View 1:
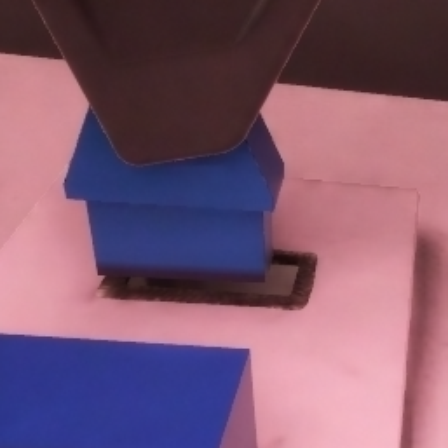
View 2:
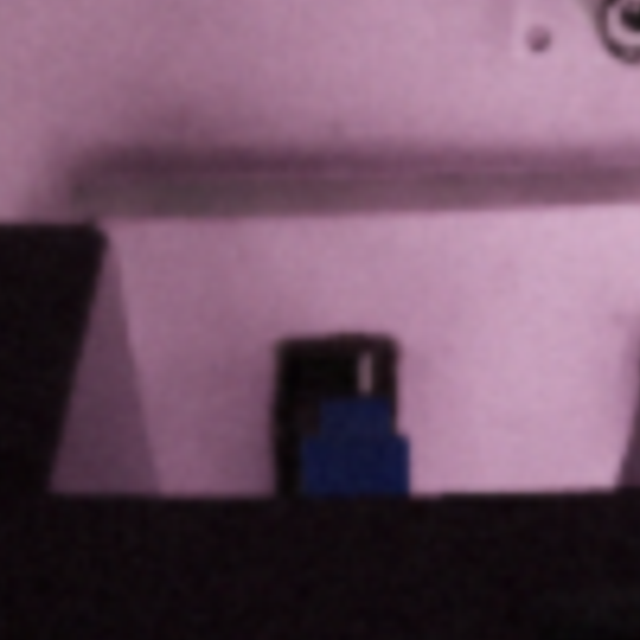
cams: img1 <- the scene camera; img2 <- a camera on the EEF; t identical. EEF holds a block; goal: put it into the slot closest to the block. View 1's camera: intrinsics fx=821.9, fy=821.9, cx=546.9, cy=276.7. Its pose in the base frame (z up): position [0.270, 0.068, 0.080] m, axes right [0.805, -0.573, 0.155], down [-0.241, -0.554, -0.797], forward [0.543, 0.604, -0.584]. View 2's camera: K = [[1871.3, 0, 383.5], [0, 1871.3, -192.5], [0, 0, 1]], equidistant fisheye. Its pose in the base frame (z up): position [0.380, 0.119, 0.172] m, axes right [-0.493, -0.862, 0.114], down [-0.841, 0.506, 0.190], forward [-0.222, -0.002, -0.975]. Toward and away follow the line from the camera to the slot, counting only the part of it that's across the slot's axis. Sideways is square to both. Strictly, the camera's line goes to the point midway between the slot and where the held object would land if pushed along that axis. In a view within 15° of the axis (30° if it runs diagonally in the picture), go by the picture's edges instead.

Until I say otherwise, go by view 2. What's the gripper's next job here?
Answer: Swing the block's tail end 5 deg right, pivoting on its leading end. Turn it 3 deg clockwise, as seen from its tail end. Shift the block 1.6 mm left and 2.7 mm to the near side. Then push it straight in.
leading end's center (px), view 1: (189,264)
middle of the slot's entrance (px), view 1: (215,272)
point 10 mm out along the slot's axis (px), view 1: (208,204)
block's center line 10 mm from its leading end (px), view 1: (182,190)
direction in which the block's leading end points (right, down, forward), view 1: [-0.15, 0.85, 0.51]
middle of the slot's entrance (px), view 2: (334,443)
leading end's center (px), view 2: (357,475)
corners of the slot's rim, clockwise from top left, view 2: (295,356), (373,353), (371,524), (296,527)
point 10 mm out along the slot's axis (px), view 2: (344,497)
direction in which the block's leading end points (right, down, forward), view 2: [-0.03, -0.19, 0.98]
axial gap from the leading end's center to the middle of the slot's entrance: 2.4 mm
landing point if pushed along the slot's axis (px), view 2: (355,462)
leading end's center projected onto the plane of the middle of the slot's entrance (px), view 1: (191,281)
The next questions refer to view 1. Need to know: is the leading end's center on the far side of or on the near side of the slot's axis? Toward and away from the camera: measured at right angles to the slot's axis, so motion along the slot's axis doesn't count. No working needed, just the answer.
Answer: near side
